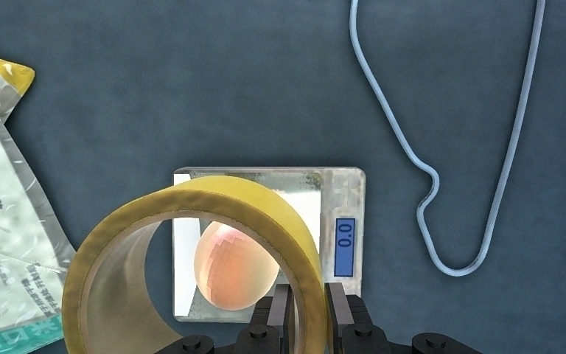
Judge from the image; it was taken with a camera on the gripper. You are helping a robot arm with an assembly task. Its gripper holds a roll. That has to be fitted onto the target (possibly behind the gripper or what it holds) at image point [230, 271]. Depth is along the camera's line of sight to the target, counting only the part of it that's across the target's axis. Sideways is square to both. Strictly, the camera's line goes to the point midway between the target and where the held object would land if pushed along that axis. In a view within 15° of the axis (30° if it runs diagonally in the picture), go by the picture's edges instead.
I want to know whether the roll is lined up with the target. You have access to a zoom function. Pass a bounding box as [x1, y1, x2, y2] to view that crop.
[110, 94, 370, 354]
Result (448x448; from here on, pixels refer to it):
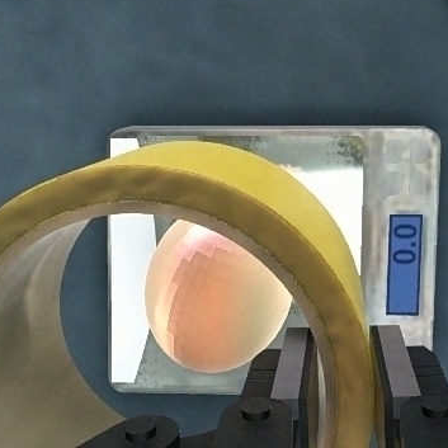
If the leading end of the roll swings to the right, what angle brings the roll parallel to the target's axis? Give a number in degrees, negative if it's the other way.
0
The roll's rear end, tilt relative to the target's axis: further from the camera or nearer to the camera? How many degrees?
1° further
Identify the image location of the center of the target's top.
(208, 306)
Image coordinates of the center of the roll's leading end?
(192, 310)
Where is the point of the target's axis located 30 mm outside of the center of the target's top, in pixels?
(186, 346)
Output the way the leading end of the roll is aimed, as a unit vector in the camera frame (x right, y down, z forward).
[0.06, -0.10, 0.99]
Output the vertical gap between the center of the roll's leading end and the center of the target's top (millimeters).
3.7
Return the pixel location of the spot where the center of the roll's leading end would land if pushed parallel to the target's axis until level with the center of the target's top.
(194, 306)
